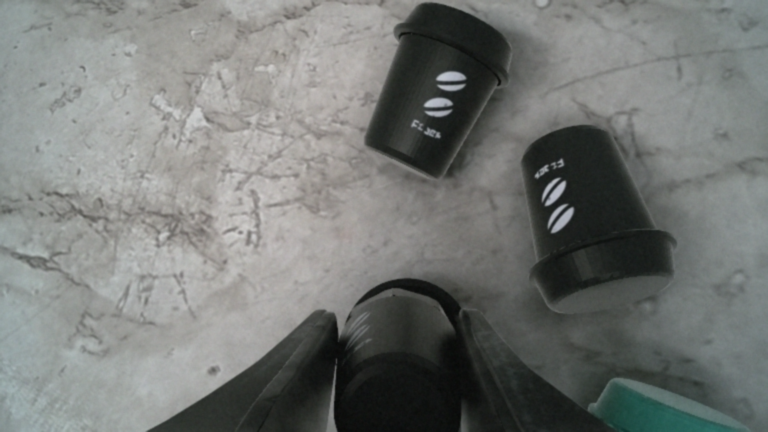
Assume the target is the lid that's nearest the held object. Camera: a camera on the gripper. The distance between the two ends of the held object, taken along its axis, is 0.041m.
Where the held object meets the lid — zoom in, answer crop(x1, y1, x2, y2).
crop(250, 182, 500, 432)
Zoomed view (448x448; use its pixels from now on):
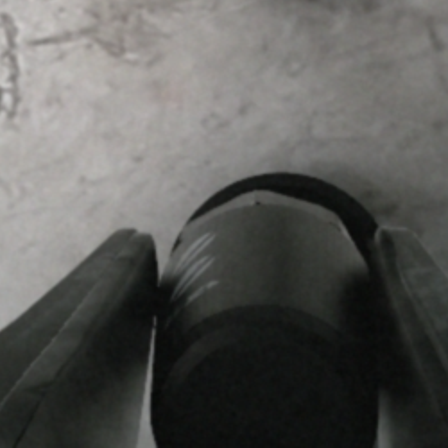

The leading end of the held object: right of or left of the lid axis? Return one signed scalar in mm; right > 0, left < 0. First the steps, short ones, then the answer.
Leading end at (267, 289), lid at (278, 291)
Gap along the axis ≈ 6.8 mm
Pushed straight in, it lands at (275, 291)
Its miss has a component of 3.8 px left
Scale that way ≈ 6.49 px/mm
Offset = 3.8 / 6.49 = 0.6 mm
Answer: -0.6

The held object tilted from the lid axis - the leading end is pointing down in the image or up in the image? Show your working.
Leading end at (267, 289)
30 mm back along its center line: (264, 379)
If it were straight, that would be at (223, 280)
The difference has a component of 99.2 px down in the image
At about 8.6 px/mm, that's 99.2 / 8.6 = 11.5 mm
Its rear end leans asin(11.5 / 30) = 23° that way, so its leading end points up in the image
Answer: up

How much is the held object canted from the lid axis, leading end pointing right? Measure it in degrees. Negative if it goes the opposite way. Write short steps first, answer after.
Leading end at (267, 289)
30 mm back along its center line: (264, 379)
If it were straight, that would be at (223, 280)
The difference has a component of 37.0 px right
At about 8.19 px/mm, that's 37.0 / 8.19 = 4.5 mm
Its rear end leans asin(4.5 / 30) = 9° that way, so its leading end points left
Answer: -9
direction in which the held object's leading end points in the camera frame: [0.03, -0.15, 0.99]
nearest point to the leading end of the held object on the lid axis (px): (271, 289)
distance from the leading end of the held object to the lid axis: 0.6 mm
